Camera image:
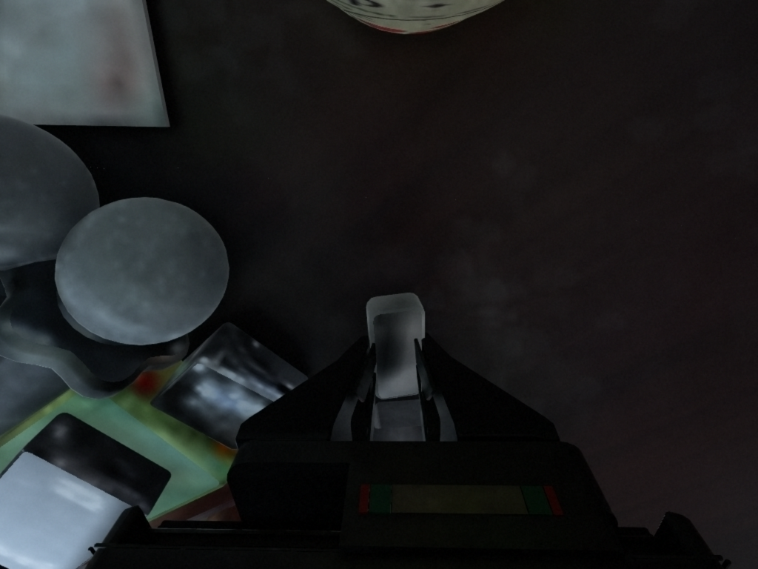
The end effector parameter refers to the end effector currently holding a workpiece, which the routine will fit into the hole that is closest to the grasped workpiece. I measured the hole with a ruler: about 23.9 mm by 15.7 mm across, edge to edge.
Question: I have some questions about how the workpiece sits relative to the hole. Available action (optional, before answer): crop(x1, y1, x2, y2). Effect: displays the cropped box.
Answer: crop(280, 260, 480, 460)
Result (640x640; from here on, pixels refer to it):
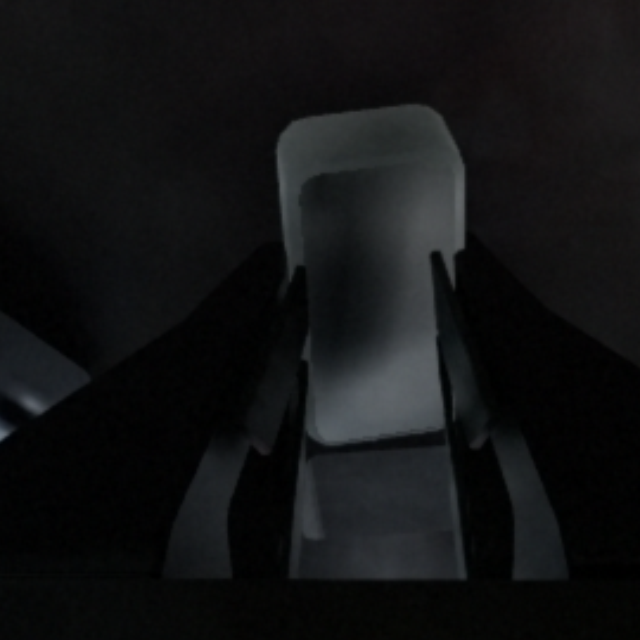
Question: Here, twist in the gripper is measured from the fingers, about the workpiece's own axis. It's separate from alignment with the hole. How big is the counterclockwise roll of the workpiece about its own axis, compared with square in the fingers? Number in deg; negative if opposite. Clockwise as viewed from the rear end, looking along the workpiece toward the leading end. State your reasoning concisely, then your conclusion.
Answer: Across its leading end, its midline runs from (308, 418) to (447, 399)
Square in the fingers, that would run from (308, 410) to (449, 408)
So it's rolled about 10° counterclockwise
Final answer: 10
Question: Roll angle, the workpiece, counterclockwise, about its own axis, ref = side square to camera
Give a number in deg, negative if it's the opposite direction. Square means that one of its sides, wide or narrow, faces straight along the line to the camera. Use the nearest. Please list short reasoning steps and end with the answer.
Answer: Across its leading end, its midline runs from (308, 418) to (447, 399)
Square to the camera, that would run from (307, 411) to (448, 406)
So it's rolled about 8° counterclockwise
Final answer: 8
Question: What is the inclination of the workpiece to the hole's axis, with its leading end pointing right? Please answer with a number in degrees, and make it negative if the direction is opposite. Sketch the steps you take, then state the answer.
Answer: Leading end at (378, 409)
30 mm back along its center line: (369, 219)
If it were straight, that would be at (351, 222)
The difference has a component of 17.7 px right
At about 8.09 px/mm, that's 17.7 / 8.09 = 2.2 mm
Its rear end leans asin(2.2 / 30) = 4° that way, so its leading end points left
Final answer: -4
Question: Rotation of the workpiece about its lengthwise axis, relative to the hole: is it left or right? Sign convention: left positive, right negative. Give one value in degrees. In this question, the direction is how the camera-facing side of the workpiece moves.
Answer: -10
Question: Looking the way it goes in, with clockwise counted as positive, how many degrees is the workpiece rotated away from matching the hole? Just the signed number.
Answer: -10
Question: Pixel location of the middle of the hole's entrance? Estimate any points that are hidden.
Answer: (388, 490)
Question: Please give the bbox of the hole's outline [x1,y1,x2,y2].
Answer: [301, 444, 478, 540]
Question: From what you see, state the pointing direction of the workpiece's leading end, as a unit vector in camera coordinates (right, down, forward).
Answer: [0.06, 0.90, 0.43]
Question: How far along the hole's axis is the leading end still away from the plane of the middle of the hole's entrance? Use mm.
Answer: 14.9 mm
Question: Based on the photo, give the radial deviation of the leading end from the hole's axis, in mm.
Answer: 0.2
